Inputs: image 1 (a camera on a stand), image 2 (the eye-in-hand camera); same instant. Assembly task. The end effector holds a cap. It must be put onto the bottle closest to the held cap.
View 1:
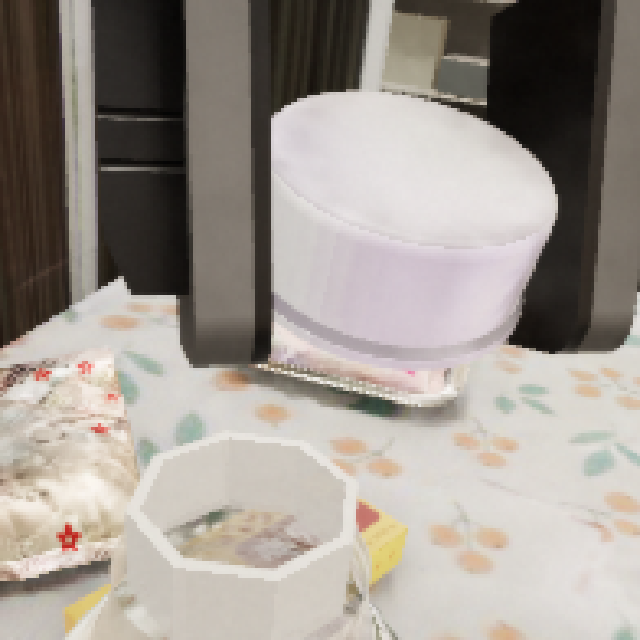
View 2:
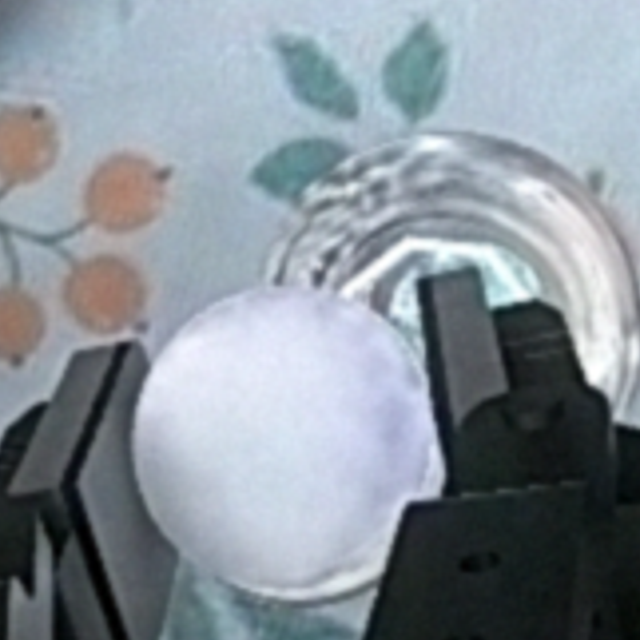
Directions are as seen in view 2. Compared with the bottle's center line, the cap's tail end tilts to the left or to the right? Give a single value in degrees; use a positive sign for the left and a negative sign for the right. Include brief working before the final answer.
Leading end at (305, 457)
10 mm back along its center line: (288, 441)
If it were straight, that would be at (293, 468)
The difference has a component of 5.3 px to the left
At about 10.17 px/mm, that's 5.3 / 10.17 = 0.5 mm
Its tail end leans asin(0.5 / 10) = 3° that way, so its leading end points to the right
So: +3

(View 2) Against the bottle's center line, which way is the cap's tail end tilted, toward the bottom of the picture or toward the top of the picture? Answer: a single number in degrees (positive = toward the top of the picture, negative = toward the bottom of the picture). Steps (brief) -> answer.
Leading end at (305, 457)
10 mm back along its center line: (288, 441)
If it were straight, that would be at (293, 468)
The difference has a component of 26.9 px toward the top of the picture
At about 10.18 px/mm, that's 26.9 / 10.18 = 2.6 mm
Its tail end leans asin(2.6 / 10) = 15° that way, so its leading end points toward the bottom of the picture
So: +15

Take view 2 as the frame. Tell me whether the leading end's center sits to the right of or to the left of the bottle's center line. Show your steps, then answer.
Leading end at (305, 457), bottle at (436, 343)
Gap along the axis ≈ 23.2 mm
Pushed straight on, it lands at (328, 436)
Its miss has a component of 107.8 px to the left
Scale that way ≈ 8.49 px/mm
Offset = 107.8 / 8.49 = 12.7 mm
So: Left

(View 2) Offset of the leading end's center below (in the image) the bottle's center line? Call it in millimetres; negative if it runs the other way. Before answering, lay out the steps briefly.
Leading end at (305, 457), bottle at (436, 343)
Gap along the axis ≈ 23.2 mm
Pushed straight on, it lands at (328, 436)
Its miss has a component of 93.4 px toward the bottom of the picture
Scale that way ≈ 8.49 px/mm
Offset = 93.4 / 8.49 = 11.0 mm
So: +11.0
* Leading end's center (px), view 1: (381, 271)
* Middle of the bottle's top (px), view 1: (248, 495)
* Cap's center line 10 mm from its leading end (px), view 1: (402, 191)
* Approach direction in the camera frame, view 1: [-0.12, 0.87, 0.47]
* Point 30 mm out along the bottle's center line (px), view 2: (425, 355)
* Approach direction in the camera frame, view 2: [0.12, -0.01, 0.99]
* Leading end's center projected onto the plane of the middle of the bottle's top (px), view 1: (355, 445)
